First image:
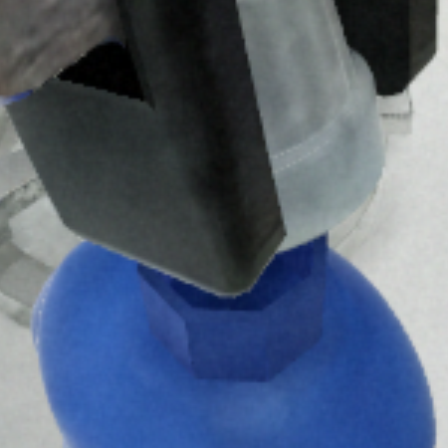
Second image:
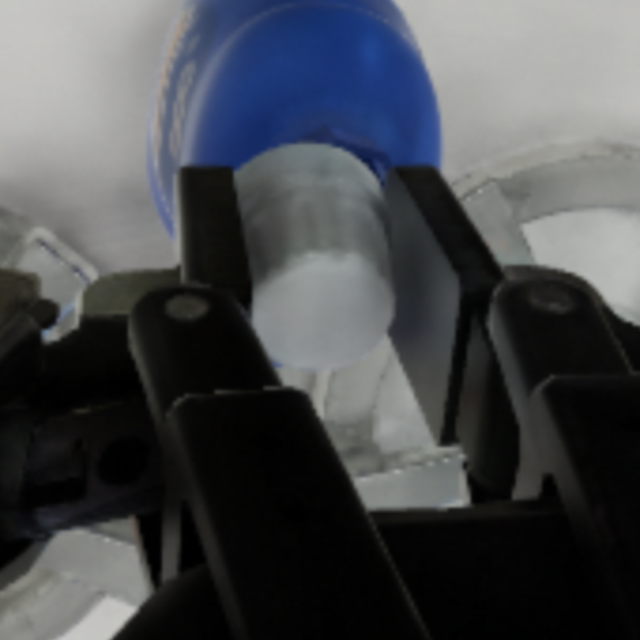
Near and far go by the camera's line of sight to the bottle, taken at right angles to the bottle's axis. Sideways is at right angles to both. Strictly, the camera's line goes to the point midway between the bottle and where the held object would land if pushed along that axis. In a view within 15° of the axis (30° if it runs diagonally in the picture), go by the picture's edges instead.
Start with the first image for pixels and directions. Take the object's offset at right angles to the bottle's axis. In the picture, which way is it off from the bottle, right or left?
right
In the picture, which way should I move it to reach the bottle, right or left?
left
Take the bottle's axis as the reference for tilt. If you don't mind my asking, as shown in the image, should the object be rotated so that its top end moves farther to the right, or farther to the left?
Its top end should move 14.6° farther to the right.
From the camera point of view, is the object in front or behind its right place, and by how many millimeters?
Behind, 6 mm
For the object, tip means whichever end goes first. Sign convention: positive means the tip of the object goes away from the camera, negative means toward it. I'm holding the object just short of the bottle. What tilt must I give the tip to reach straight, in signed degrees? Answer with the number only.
8.7
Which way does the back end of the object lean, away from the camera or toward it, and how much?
Away from the camera, 8.7 degrees.
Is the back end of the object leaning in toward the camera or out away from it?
away
